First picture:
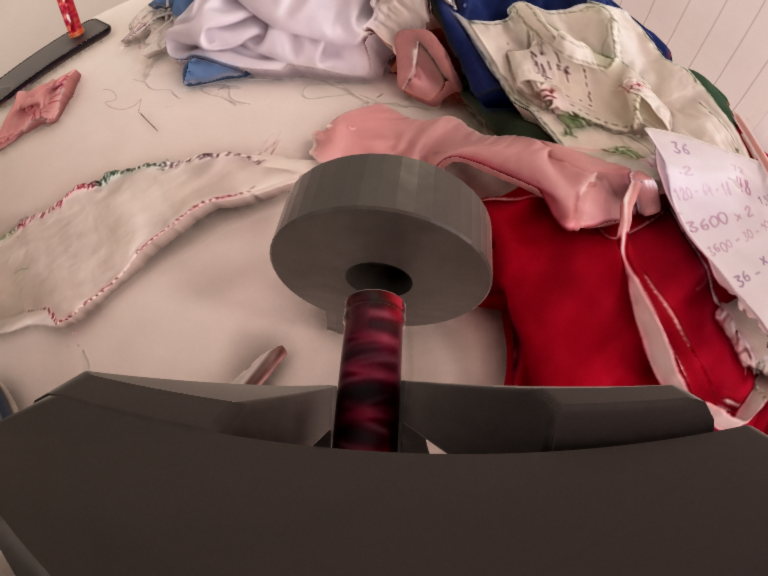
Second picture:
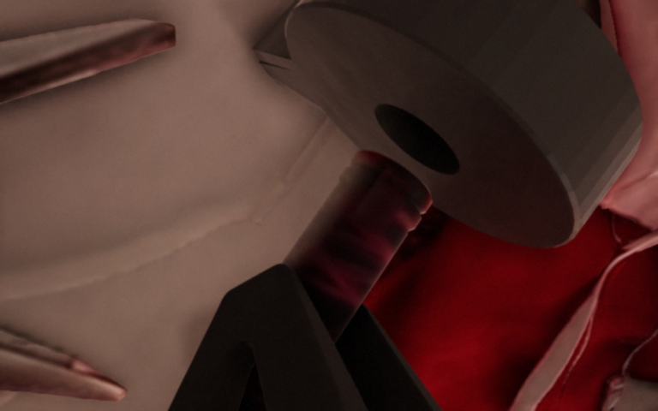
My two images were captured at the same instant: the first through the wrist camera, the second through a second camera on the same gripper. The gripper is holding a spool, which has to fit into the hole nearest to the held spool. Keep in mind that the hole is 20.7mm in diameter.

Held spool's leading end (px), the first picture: (375,302)
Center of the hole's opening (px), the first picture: (378,281)
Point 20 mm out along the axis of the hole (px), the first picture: (369,342)
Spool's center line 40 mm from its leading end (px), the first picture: (365,441)
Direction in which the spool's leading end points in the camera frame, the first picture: [0.06, -0.86, 0.51]
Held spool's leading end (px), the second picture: (396,173)
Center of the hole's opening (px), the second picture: (415,140)
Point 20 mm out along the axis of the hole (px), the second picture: (353,217)
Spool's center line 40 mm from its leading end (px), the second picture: (276,348)
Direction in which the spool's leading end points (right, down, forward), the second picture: [0.57, -0.81, 0.14]
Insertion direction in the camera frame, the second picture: [0.63, -0.76, 0.14]
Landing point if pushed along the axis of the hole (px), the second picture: (421,142)
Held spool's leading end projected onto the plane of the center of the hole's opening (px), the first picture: (379,278)

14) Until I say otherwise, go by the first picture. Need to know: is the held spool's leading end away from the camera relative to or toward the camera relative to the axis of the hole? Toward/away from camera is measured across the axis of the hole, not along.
Toward

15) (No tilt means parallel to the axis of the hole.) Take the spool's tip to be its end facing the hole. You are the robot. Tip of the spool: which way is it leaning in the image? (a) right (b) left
b

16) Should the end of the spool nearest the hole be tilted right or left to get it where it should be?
right

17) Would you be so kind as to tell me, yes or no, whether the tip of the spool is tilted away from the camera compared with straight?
Yes

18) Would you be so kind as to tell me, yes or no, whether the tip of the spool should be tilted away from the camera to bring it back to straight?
No

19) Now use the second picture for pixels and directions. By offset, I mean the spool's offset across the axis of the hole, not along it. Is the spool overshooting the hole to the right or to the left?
right

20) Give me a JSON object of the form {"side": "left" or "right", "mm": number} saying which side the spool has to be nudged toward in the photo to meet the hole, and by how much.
{"side": "left", "mm": 1.1}
